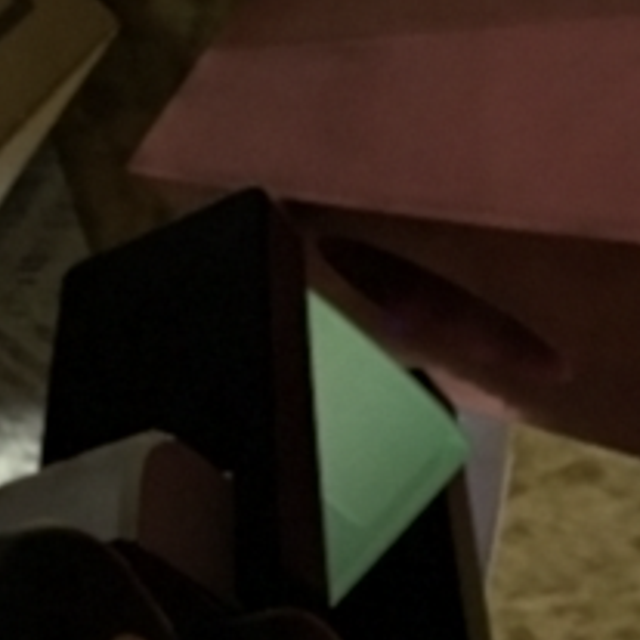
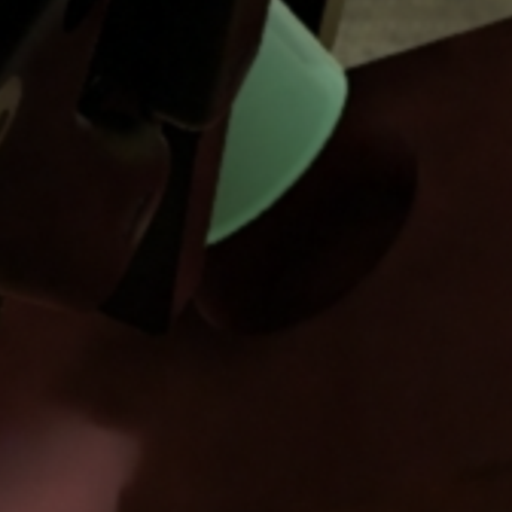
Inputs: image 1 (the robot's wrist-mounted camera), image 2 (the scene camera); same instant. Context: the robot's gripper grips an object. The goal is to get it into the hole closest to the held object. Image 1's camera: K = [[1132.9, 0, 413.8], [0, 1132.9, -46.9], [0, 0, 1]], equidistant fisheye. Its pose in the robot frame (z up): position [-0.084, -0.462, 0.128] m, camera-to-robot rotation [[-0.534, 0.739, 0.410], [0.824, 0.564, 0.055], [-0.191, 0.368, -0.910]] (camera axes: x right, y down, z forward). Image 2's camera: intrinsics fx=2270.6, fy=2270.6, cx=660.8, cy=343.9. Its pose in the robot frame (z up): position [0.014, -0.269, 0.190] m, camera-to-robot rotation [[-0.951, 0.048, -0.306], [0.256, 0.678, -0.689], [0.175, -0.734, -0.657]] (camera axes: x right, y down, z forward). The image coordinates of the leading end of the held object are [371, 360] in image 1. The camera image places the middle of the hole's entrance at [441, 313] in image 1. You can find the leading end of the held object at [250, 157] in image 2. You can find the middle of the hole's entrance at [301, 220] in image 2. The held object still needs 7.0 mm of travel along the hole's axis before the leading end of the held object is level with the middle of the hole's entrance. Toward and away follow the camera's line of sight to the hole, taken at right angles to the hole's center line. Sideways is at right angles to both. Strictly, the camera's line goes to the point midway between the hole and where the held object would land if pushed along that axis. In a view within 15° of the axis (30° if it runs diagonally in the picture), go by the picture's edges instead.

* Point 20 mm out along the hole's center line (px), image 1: [331, 502]
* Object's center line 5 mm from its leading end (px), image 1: [333, 400]
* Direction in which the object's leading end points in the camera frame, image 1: [0.66, -0.65, 0.38]
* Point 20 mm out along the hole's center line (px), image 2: [174, 91]
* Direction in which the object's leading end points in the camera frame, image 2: [0.57, 0.63, 0.53]
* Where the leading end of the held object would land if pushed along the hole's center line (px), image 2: [292, 200]
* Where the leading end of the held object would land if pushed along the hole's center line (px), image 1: [409, 295]
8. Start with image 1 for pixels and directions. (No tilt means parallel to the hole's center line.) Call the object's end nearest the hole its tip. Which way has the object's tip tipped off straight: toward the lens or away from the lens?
Toward the lens, by 2°.
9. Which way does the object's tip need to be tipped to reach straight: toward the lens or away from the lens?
Away from the lens, by 2°.
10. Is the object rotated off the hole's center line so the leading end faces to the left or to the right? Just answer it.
Right
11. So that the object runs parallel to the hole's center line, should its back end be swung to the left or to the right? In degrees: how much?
12° right
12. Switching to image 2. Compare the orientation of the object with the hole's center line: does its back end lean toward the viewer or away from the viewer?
Away
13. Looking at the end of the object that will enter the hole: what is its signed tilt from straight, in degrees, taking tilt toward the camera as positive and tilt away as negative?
13°
